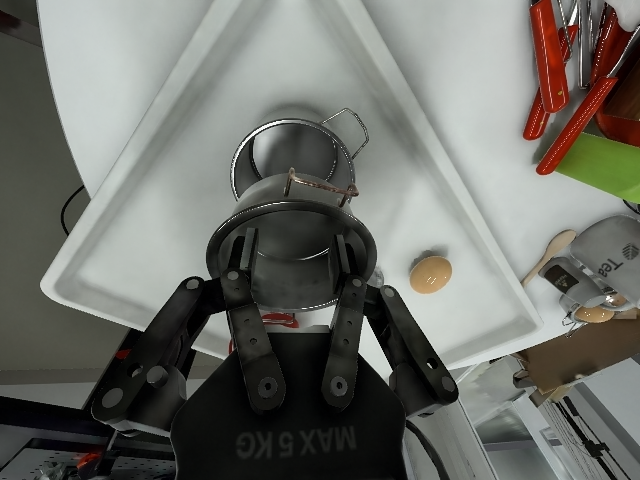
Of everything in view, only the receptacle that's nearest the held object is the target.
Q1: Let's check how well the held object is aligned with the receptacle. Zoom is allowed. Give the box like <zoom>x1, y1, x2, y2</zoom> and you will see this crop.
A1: <zoom>170, 40, 410, 280</zoom>
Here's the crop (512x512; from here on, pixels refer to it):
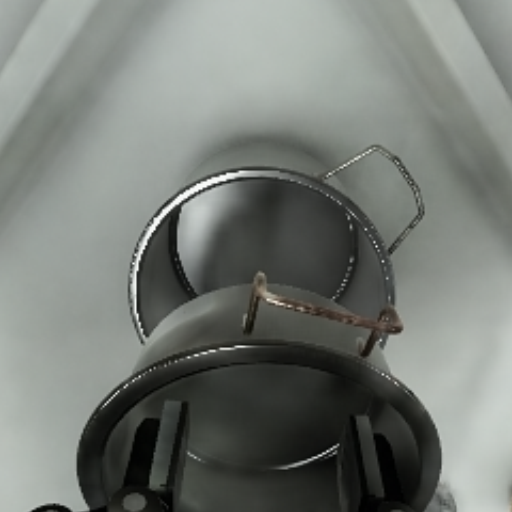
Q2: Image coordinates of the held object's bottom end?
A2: (265, 391)
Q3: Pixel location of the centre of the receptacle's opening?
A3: (266, 312)
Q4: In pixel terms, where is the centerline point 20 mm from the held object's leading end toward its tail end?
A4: (265, 430)
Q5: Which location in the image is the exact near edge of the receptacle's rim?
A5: (265, 179)
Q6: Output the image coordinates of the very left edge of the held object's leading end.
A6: (142, 390)
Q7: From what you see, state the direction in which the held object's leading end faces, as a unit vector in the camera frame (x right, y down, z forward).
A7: [-0.08, -0.69, 0.72]
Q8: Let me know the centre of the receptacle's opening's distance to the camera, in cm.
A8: 19.3 cm
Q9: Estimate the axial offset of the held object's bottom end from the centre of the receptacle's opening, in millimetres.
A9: 24.4
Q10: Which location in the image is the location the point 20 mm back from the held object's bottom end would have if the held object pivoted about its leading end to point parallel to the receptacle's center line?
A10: (265, 425)
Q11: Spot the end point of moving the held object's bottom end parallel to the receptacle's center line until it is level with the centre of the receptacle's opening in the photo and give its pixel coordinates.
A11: (265, 356)
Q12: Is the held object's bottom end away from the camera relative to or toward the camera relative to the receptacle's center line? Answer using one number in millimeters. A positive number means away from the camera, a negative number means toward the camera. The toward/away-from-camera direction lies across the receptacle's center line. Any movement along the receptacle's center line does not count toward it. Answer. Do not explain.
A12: 18.2
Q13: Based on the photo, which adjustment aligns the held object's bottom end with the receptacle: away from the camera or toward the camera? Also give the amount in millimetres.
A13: 18.2 mm toward
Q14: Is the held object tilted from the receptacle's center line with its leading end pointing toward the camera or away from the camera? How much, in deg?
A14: 5.8° toward
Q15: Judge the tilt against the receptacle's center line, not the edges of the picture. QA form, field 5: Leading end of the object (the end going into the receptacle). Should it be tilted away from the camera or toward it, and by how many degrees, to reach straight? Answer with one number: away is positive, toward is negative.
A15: 5.8°
